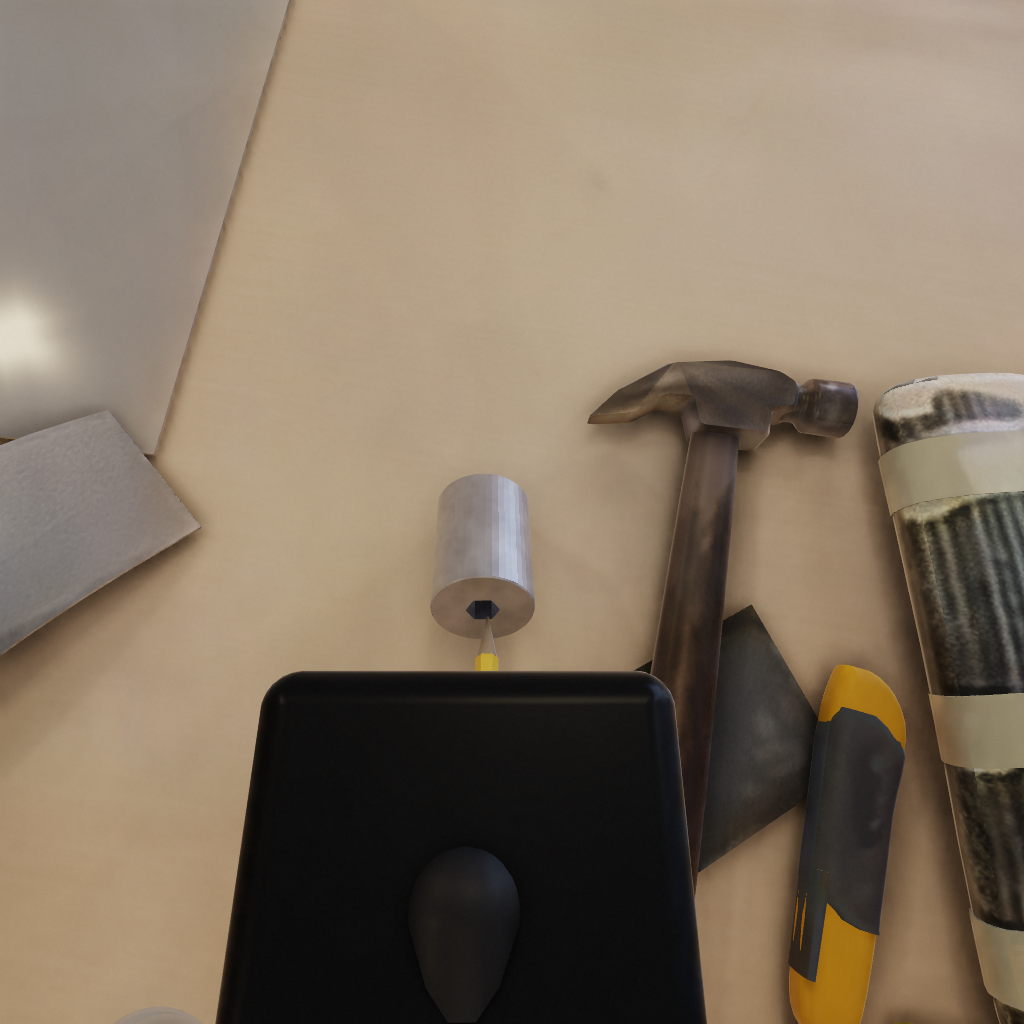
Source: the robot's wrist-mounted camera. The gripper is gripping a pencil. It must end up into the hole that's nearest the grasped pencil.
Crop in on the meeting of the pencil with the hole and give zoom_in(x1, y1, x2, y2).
zoom_in(420, 560, 530, 670)
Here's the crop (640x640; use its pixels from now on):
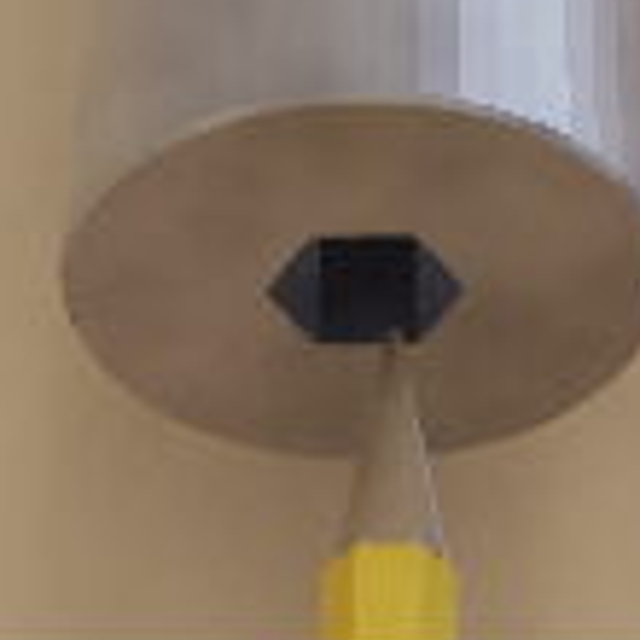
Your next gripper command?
Tilt the pencil's tail end 5° closer to the camera, pivoting on its leading end. Shift the pencil 1.7 mm left. Then slide it straight in.
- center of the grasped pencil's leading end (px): (392, 332)
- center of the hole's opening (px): (365, 291)
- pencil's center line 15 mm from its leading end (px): (389, 555)
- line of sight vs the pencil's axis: 59°
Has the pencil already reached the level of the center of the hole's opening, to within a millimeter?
no
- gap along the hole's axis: 3.4 mm
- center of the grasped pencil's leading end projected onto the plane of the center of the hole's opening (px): (393, 287)
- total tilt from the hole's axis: 5°
